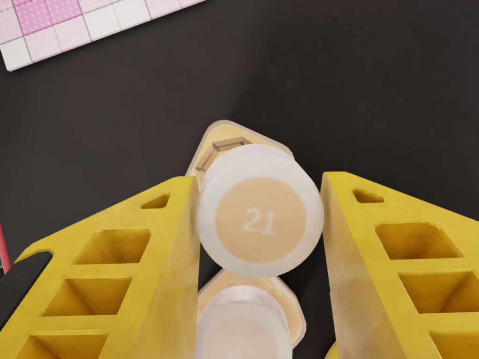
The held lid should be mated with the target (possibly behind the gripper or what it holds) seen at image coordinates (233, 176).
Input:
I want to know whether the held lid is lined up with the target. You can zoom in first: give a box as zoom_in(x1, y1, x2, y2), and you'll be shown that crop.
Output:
zoom_in(130, 70, 350, 290)
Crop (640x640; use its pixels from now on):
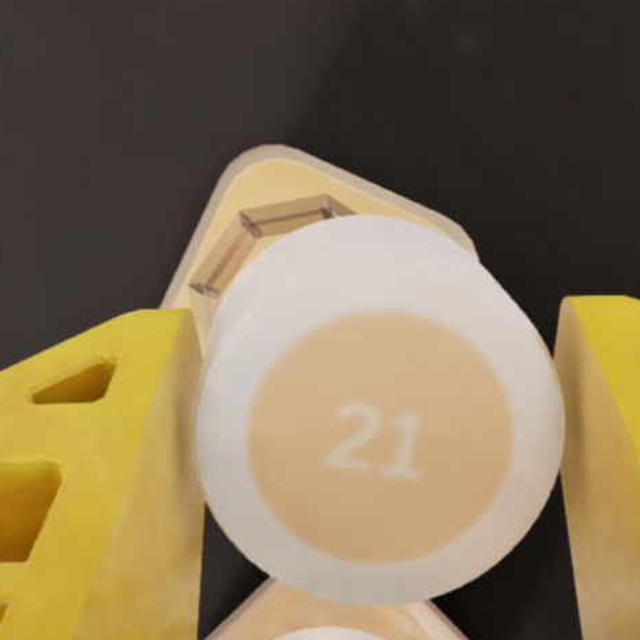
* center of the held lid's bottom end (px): (363, 370)
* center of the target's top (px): (302, 309)
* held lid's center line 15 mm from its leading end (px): (376, 423)
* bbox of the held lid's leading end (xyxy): [206, 215, 519, 516]
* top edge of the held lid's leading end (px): (366, 213)
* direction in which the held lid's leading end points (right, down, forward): [-0.03, -0.23, 0.97]

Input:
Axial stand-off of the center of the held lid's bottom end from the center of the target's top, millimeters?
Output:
Hard to tell from nearly end-on: roughly 5 to 18 mm. A side view would settle it.
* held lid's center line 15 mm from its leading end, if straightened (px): (361, 372)
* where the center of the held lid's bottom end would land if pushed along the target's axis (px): (364, 369)

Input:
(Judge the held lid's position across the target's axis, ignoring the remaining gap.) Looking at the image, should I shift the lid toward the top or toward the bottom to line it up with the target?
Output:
Shift it toward the top of the image.

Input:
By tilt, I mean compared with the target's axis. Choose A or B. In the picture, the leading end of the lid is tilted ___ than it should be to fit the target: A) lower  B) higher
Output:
B

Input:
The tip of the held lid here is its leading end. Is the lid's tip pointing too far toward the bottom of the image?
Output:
No

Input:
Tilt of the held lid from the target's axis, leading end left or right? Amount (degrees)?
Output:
left, 4°

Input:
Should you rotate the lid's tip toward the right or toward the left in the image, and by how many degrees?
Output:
Toward the right, 4°

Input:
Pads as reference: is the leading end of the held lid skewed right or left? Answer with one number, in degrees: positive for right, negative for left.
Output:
-4
